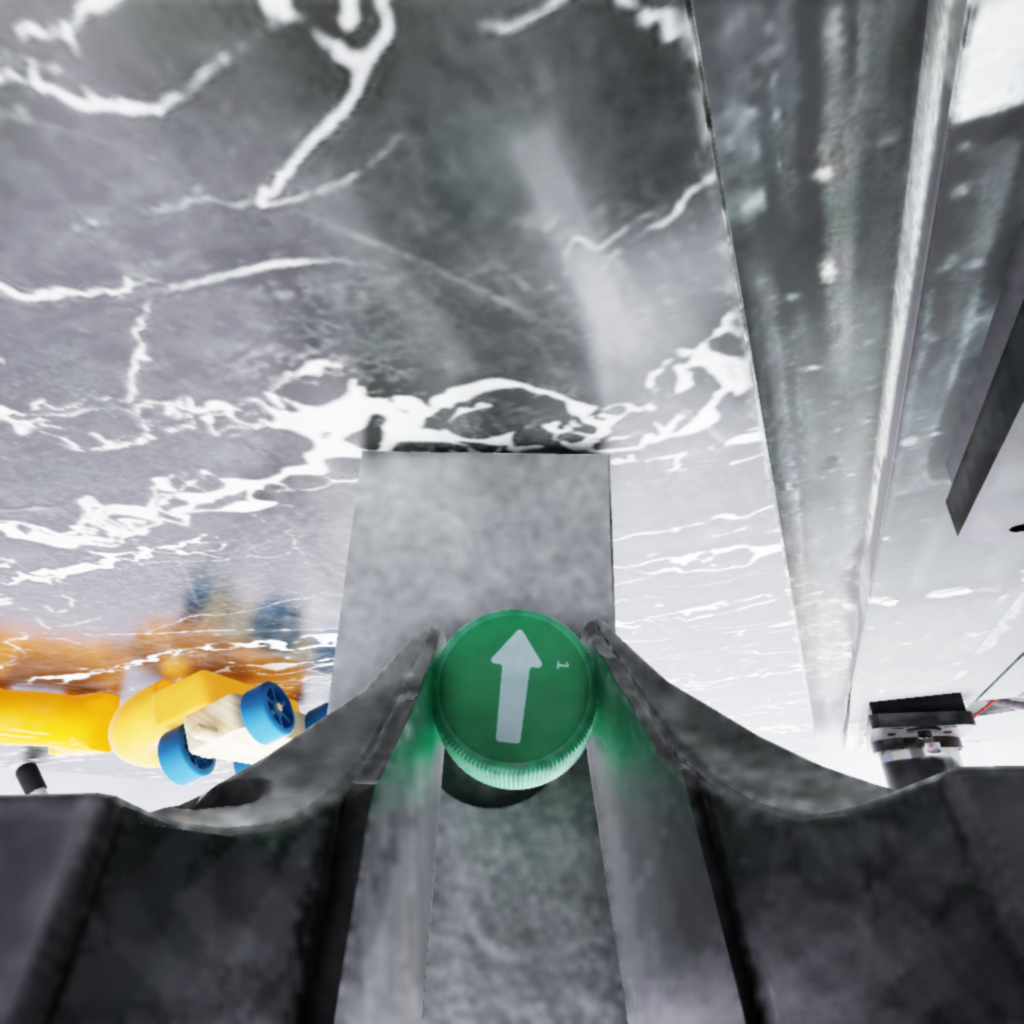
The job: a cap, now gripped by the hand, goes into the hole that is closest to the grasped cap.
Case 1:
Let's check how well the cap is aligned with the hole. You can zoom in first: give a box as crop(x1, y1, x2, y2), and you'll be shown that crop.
crop(320, 580, 680, 940)
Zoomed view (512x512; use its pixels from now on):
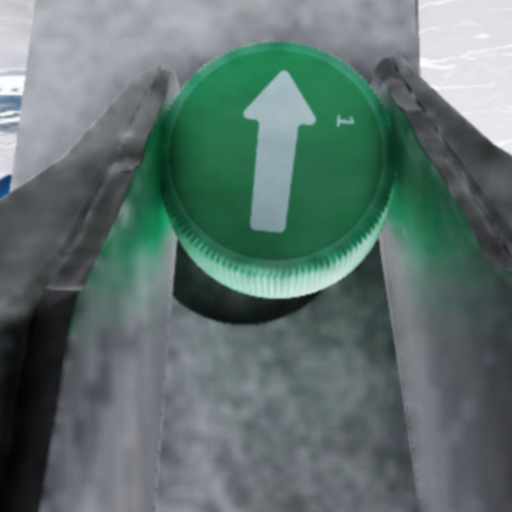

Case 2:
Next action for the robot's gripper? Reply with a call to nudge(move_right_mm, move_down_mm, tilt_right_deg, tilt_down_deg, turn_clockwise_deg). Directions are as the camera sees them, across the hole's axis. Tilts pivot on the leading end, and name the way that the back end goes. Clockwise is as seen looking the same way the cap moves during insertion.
nudge(-5.1, 0.5, 0, 5, 0)

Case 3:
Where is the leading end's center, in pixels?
(277, 179)

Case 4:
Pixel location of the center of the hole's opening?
(245, 207)

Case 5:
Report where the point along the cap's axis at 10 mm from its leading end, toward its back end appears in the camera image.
(276, 156)

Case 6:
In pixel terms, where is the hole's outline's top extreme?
(246, 99)

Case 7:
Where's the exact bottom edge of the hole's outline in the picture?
(243, 324)

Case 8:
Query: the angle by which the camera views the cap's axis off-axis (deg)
16

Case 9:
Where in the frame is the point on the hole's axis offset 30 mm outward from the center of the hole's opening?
(235, 167)

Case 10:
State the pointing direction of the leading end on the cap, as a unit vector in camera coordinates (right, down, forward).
[0.02, 0.51, 0.86]

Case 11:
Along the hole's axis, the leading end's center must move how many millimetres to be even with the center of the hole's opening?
Hard to tell when looking along the axis: about 12 to 29 mm. A look from the side would settle it.

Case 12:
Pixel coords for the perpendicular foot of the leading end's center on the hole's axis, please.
(239, 183)

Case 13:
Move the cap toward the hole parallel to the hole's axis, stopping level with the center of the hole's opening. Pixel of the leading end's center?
(279, 203)
